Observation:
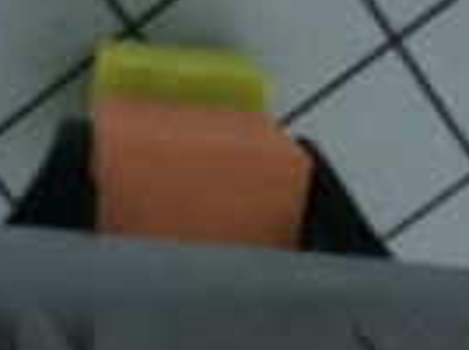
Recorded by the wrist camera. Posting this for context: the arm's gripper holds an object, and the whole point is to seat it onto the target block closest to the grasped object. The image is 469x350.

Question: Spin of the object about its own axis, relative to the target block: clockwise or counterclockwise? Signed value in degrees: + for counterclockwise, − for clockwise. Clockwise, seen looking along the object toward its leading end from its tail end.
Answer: -1
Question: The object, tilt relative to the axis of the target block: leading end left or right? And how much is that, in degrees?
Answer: 1° left
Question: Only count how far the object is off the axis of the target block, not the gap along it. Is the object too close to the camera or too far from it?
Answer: Too far
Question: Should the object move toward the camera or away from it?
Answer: toward
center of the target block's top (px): [174, 157]
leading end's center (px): [172, 187]
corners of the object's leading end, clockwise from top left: [93, 93], [271, 112], [245, 275], [74, 260]
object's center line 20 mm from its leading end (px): [183, 220]
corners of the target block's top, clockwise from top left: [94, 61], [271, 78], [249, 246], [79, 233]
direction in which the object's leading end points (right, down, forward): [-0.11, -0.27, 0.96]
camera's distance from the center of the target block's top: 18.7 cm
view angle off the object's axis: 18°
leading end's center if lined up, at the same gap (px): [175, 161]
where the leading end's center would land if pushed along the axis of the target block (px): [171, 183]
